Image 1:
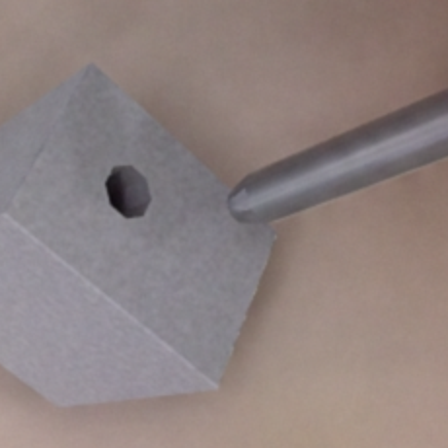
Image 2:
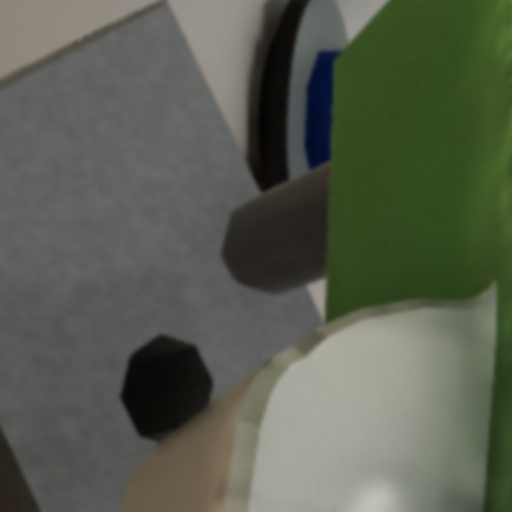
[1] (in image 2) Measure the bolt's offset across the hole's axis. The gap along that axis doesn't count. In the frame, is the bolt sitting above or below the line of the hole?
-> Above

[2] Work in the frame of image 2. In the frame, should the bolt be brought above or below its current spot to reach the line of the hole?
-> Below

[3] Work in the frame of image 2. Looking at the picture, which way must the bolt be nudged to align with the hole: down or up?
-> Down

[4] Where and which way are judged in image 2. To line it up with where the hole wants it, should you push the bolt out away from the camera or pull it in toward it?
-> Push out

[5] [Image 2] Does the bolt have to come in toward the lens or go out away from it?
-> out

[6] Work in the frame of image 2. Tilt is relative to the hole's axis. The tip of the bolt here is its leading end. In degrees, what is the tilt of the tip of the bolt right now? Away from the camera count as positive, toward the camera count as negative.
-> +11°

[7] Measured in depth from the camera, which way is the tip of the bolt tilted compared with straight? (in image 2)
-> Away from the camera

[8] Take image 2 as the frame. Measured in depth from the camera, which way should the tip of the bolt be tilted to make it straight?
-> Toward the camera
